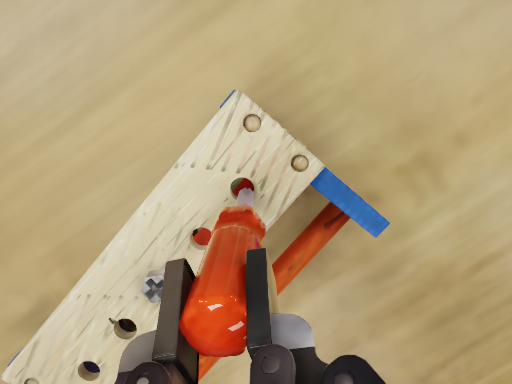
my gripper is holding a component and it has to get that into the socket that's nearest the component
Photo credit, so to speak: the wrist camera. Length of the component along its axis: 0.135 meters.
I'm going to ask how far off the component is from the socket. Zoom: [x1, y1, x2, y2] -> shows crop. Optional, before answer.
[210, 130, 310, 230]
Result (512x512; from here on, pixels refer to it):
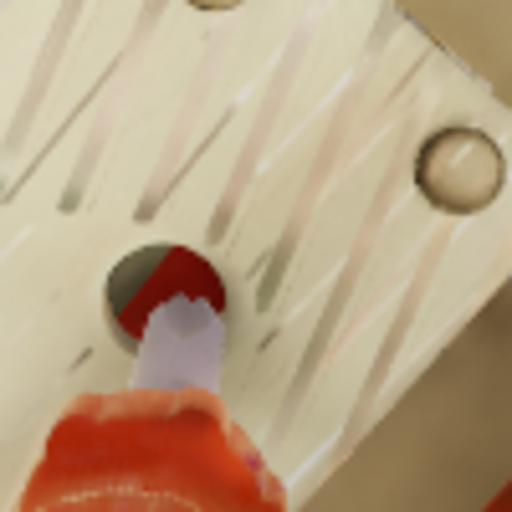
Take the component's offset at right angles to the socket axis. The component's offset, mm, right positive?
3.1 mm
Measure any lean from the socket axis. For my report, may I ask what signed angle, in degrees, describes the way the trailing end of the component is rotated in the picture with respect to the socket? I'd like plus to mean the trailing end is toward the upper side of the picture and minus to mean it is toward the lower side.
-8°
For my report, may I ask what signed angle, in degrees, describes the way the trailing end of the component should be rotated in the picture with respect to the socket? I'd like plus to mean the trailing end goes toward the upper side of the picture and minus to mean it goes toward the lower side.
+8°
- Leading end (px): (189, 311)
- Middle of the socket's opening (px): (164, 304)
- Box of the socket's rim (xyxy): [102, 243, 225, 363]
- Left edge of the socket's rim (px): (102, 304)
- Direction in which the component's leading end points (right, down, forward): [0.04, -0.32, 0.94]
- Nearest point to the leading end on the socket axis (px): (163, 307)
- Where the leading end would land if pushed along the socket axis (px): (190, 308)
